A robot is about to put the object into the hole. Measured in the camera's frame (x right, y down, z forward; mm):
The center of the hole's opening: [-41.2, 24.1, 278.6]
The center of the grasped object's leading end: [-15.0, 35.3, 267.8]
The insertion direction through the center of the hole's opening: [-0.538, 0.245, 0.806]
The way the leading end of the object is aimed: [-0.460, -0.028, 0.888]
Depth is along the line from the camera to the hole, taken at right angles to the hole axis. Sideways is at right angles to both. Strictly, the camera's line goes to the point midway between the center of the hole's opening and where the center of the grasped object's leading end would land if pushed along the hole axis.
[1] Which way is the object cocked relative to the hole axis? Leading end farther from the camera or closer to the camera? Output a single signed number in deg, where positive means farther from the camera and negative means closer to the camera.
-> 10

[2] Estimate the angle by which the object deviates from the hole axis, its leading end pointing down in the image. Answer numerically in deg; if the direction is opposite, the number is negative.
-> -14

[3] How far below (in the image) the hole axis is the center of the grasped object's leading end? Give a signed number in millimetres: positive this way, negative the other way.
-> 19.8

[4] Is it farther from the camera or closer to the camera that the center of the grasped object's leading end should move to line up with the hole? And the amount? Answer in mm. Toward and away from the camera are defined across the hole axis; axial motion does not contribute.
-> closer, 11.4 mm
